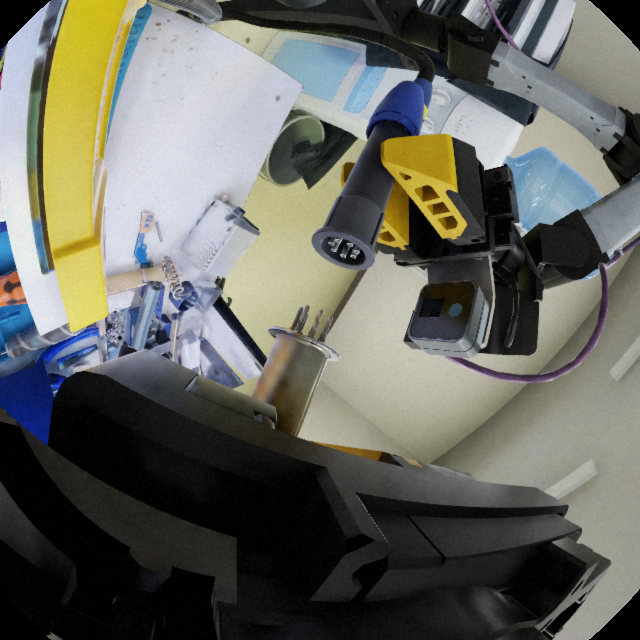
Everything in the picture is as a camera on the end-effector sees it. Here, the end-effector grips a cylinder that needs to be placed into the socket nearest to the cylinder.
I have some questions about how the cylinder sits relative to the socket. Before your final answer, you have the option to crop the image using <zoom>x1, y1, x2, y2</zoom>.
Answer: <zoom>190, 210, 460, 480</zoom>
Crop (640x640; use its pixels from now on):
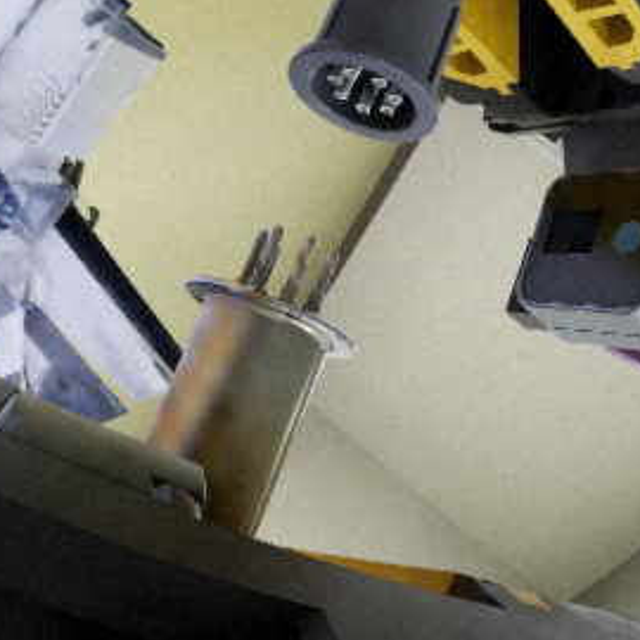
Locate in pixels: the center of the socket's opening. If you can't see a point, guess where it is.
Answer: [361, 99]
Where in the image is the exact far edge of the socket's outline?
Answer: [351, 123]
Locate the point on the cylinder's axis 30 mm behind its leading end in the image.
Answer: [229, 418]
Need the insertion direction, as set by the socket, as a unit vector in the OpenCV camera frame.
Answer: [0.37, -0.89, 0.25]
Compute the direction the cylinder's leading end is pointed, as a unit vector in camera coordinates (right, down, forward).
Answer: [0.36, -0.89, 0.28]
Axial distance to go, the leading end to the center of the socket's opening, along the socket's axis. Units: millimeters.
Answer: 32.4 mm
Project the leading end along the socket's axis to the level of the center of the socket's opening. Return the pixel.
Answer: [368, 83]
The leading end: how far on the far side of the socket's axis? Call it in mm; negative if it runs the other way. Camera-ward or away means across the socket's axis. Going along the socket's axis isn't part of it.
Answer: -6.6
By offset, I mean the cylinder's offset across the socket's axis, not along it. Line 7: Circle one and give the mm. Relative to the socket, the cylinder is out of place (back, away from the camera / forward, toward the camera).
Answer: Forward, toward the camera, 6.6 mm
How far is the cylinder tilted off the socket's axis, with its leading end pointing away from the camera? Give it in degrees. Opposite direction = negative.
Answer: 2
